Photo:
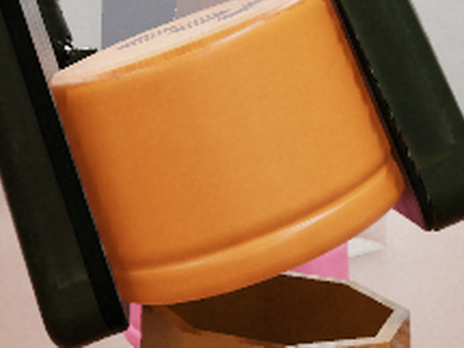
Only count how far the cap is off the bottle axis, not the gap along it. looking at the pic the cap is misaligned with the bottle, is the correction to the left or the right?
to the right

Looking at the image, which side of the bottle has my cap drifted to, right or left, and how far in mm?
Left, 1.7 mm

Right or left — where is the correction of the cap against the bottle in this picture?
Right

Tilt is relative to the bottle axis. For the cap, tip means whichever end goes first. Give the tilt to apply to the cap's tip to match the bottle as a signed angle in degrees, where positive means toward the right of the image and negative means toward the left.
-22°

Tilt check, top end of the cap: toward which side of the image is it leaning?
Left
